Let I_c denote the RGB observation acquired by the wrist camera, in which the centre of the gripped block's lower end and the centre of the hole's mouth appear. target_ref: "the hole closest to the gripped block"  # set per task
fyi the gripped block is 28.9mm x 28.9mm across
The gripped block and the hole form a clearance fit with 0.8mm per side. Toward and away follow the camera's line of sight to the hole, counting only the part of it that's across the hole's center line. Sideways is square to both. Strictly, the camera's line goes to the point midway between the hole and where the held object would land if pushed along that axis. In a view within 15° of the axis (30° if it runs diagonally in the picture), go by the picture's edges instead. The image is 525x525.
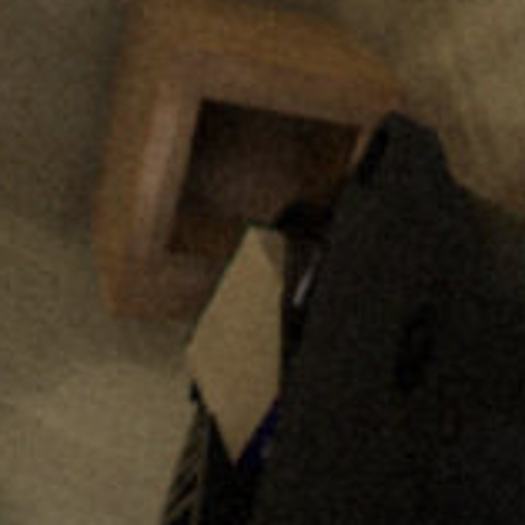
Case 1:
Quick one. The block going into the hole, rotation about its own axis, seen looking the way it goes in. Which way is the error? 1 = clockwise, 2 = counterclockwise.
1
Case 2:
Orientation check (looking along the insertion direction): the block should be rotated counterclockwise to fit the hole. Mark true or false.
True
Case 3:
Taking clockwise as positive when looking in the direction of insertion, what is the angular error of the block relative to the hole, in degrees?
10°
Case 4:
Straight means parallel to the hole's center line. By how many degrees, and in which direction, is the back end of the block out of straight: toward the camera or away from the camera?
9°, away from the camera
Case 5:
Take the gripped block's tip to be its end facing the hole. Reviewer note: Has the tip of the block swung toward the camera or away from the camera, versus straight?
The tip has swung 9° toward the camera.
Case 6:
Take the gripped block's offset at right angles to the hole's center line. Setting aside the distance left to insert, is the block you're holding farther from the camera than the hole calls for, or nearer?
Farther
